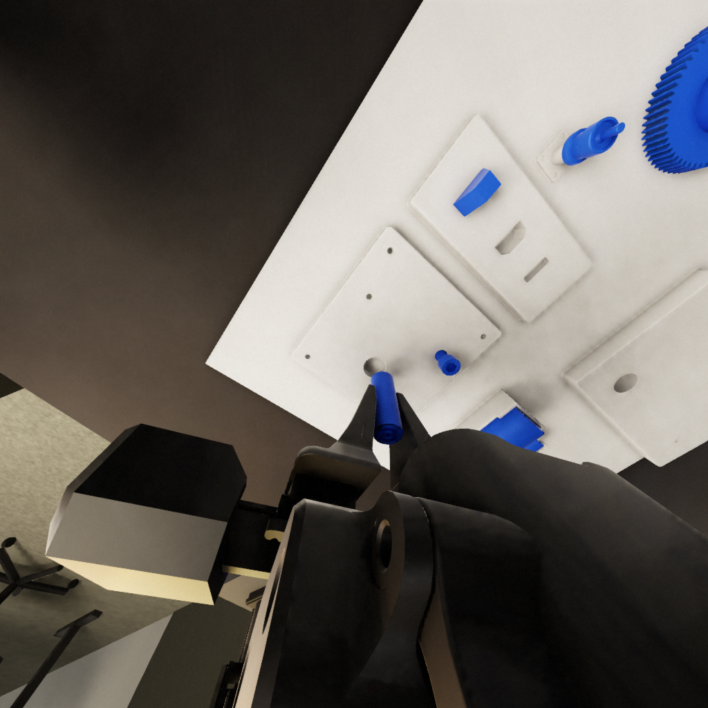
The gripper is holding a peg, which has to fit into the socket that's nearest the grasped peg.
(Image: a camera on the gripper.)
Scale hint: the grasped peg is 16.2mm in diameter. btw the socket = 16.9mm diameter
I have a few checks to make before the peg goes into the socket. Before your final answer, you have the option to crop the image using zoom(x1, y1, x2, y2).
zoom(330, 340, 440, 450)
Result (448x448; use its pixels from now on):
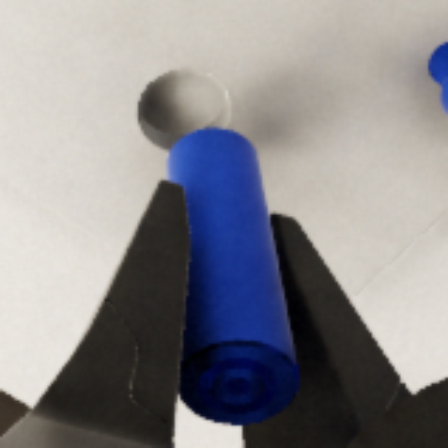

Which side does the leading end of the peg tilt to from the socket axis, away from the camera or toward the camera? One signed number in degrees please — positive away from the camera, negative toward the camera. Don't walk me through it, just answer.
-5

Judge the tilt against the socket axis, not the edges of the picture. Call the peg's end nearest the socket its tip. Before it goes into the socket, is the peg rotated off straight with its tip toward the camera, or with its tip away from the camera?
It's rotated with its tip toward the camera.

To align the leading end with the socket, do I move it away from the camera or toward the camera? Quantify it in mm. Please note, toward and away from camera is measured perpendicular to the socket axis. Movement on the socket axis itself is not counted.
toward, 5.5 mm

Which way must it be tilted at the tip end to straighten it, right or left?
left

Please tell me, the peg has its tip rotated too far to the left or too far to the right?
Too far to the right.
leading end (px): [212, 164]
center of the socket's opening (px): [184, 111]
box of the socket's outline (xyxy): [137, 69, 230, 152]
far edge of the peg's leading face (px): [221, 199]
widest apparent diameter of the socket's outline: 93 px
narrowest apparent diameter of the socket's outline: 82 px
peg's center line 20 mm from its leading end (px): [220, 240]
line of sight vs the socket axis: 28 deg
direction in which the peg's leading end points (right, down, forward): [0.04, -0.50, 0.86]
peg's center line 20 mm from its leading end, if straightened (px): [229, 228]
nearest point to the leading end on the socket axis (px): [191, 141]
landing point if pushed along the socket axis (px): [204, 133]
